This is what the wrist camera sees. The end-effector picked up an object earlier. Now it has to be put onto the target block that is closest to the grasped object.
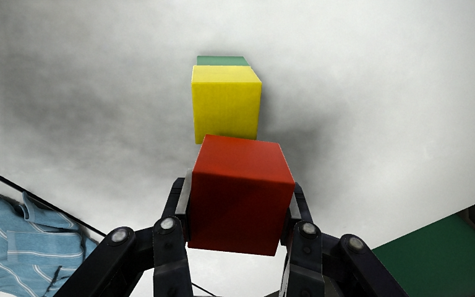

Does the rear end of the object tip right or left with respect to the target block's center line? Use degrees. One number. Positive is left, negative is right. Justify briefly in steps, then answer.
Leading end at (237, 170)
30 mm back along its center line: (237, 196)
If it were straight, that would be at (244, 201)
The difference has a component of 5.3 px left
At about 1.69 px/mm, that's 5.3 / 1.69 = 3.1 mm
Its rear end leans asin(3.1 / 30) = 6° that way, so its leading end points right
Final answer: 6

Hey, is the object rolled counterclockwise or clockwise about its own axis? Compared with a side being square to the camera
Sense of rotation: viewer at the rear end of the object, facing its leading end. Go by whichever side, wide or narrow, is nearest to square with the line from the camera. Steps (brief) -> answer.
Across its leading end, its midline runs from (202, 166) to (271, 174)
Square to the camera, that would run from (202, 170) to (272, 170)
So it's rolled about 8° clockwise
Final answer: clockwise

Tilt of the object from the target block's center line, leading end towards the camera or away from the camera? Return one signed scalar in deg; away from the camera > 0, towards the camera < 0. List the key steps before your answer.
Leading end at (237, 170)
30 mm back along its center line: (237, 196)
If it were straight, that would be at (244, 201)
The difference has a component of 6.2 px towards the camera
At about 1.19 px/mm, that's 6.2 / 1.19 = 5.2 mm
Its rear end leans asin(5.2 / 30) = 10° that way, so its leading end points away from the camera
Final answer: 10

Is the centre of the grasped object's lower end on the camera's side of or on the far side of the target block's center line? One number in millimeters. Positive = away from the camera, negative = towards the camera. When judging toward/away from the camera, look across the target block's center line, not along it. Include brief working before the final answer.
Leading end at (237, 170), target block at (227, 115)
Gap along the axis ≈ 30.0 mm
Pushed straight on, it lands at (232, 147)
Its miss has a component of 31.9 px away from the camera
Scale that way ≈ 1.11 px/mm
Offset = 31.9 / 1.11 = 28.7 mm
Final answer: 28.7

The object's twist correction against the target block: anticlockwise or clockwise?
The twist correction is anticlockwise.

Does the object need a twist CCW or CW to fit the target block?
It needs a 6° twist CCW.
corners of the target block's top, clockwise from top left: (190, 82), (263, 82), (256, 142), (195, 145)
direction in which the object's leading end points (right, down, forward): [0.00, -0.42, 0.91]
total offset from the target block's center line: 28.6 mm
